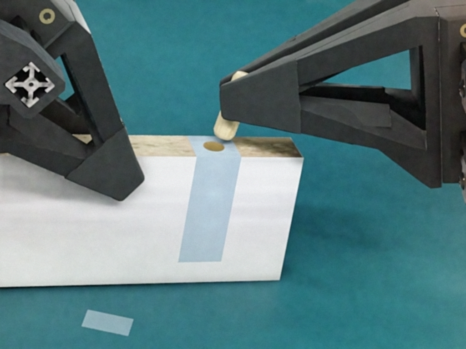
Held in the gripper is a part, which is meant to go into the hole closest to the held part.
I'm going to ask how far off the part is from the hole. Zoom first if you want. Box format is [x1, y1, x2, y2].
[180, 80, 280, 180]
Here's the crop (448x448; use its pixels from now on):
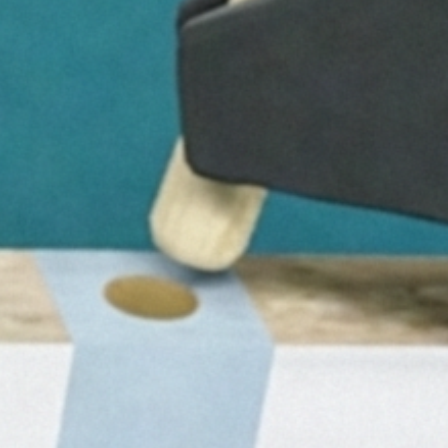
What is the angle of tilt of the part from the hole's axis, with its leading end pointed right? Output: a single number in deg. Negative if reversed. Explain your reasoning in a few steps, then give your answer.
Leading end at x=191, y=250
10 mm back along its center line: x=231, y=142
If it were straight, that would be at x=207, y=141
The difference has a component of 24.1 px right
At about 12.36 px/mm, that's 24.1 / 12.36 = 1.9 mm
Its rear end leans asin(1.9 / 10) = 11° that way, so its leading end points left
=> -11
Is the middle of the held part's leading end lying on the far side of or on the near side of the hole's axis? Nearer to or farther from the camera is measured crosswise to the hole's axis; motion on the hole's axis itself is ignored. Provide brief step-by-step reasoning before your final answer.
Leading end at x=191, y=250, hole at x=150, y=298
Gap along the axis ≈ 2.9 mm
Pushed straight in, it lands at x=186, y=282
Its miss has a component of 21.2 px to the far side
Scale that way ≈ 5.5 px/mm
Offset = 21.2 / 5.5 = 3.9 mm
=> Far side
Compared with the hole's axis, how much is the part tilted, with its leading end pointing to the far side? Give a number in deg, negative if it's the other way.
-6
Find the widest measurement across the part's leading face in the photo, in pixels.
97
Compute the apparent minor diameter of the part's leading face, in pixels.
33
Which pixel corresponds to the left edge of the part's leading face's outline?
x=145, y=235
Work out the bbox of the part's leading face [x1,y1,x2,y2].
[145, 228, 237, 273]
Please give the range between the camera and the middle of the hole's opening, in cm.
43.9 cm
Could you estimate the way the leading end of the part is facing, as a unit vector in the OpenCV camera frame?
[-0.33, 0.87, 0.36]
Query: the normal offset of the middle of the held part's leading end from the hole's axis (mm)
4.7
